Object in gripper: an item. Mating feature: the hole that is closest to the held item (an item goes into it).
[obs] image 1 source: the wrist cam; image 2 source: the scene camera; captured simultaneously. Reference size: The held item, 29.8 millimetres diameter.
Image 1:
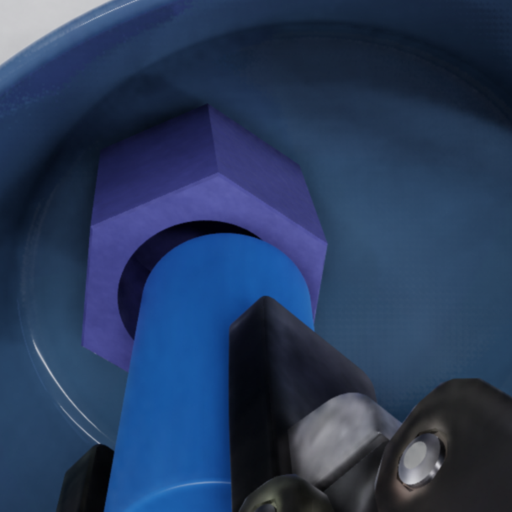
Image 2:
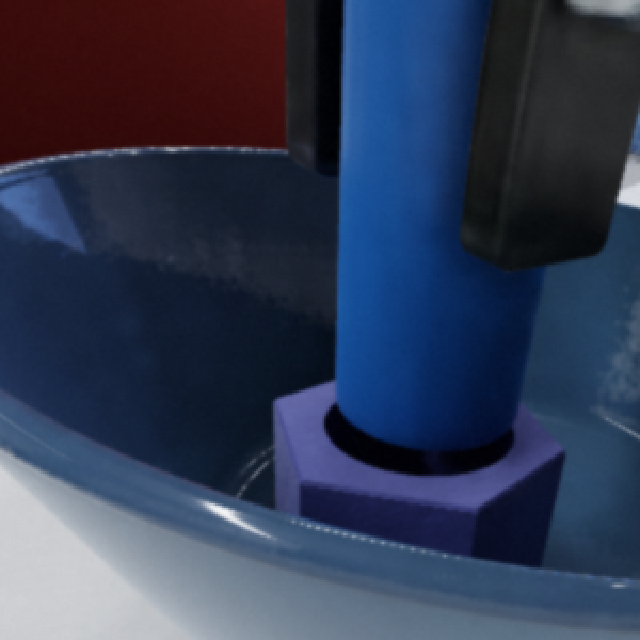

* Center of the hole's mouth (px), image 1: (203, 297)
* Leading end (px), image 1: (226, 306)
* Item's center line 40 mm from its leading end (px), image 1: (222, 465)
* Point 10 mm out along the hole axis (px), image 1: (206, 328)
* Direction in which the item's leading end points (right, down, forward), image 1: [0.02, -0.35, 0.94]
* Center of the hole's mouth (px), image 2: (423, 424)
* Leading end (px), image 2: (429, 400)
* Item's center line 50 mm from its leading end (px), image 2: (467, 69)
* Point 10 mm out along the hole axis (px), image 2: (428, 369)
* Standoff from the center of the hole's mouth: 2.7 mm
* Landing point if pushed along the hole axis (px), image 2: (428, 414)
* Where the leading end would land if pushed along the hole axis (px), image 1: (224, 298)

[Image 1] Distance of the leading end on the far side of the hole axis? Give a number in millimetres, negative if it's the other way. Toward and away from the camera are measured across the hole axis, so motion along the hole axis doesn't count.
0.8

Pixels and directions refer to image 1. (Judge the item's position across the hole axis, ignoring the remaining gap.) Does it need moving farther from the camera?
No.

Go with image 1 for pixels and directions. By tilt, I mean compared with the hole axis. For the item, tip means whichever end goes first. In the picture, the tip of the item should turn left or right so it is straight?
left

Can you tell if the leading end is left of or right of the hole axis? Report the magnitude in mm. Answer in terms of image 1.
Right, 3.8 mm

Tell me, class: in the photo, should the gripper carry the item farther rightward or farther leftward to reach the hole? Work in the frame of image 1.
It should carry it farther leftward.
